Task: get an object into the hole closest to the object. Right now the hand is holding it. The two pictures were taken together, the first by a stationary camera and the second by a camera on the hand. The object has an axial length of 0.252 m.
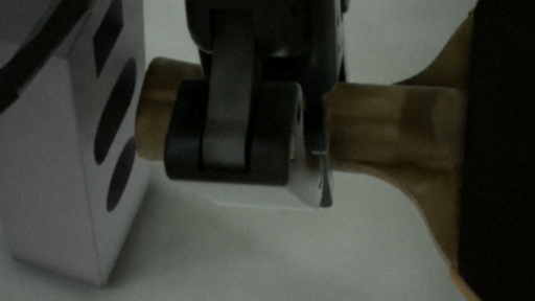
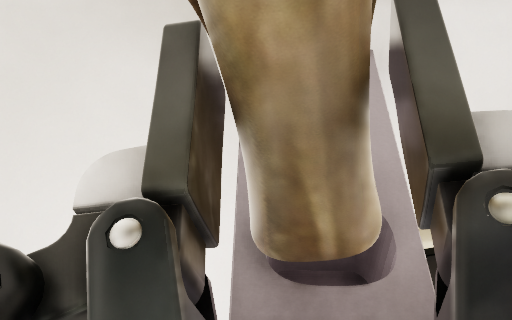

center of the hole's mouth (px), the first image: x=116, y=111
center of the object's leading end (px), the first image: x=147, y=108
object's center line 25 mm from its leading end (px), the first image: x=223, y=115
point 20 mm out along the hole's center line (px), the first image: x=175, y=130
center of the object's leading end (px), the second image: x=315, y=218
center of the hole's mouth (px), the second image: x=329, y=240
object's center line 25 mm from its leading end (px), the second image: x=307, y=161
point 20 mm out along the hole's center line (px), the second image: x=336, y=190
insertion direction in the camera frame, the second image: [0.00, 0.72, 0.69]
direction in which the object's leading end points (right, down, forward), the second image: [0.15, 0.59, 0.79]
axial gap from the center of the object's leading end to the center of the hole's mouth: 8.9 mm
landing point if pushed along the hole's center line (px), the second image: x=312, y=239
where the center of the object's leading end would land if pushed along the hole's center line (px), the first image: x=121, y=100
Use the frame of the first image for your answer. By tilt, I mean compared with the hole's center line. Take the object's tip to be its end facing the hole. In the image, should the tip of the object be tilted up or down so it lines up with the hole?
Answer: up
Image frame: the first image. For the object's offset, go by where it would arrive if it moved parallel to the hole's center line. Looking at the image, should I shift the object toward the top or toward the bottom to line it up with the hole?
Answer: Shift it toward the bottom of the image.
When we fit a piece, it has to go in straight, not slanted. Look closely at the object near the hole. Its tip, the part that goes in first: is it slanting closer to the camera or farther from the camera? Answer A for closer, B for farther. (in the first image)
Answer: B
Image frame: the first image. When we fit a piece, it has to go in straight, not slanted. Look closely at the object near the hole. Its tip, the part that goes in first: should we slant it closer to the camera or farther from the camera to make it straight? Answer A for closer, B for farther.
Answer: A
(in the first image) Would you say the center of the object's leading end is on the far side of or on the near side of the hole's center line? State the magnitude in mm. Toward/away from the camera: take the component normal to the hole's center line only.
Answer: 2.4 mm to the far side
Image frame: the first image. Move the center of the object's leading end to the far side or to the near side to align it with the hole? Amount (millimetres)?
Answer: 2.4 mm to the near side
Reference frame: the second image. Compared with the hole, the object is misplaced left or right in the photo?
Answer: Left
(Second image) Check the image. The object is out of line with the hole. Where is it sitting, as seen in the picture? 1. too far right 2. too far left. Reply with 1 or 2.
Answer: 2
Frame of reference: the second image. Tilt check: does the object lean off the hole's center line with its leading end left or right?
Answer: right
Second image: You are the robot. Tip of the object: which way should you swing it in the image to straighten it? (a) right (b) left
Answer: b
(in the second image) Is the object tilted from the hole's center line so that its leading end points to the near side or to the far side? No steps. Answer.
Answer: far side
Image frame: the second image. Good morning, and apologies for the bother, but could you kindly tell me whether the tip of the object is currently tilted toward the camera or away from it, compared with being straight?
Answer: Away
